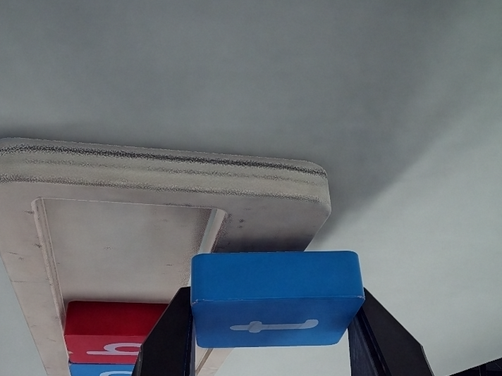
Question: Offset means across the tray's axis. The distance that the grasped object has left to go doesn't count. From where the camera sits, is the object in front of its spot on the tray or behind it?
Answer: in front
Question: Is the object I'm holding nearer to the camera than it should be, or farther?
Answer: It's nearer than it should be.
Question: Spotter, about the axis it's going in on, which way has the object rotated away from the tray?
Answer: Counterclockwise
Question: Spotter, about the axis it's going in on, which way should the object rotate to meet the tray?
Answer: Clockwise
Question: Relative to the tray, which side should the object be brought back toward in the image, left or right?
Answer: Left
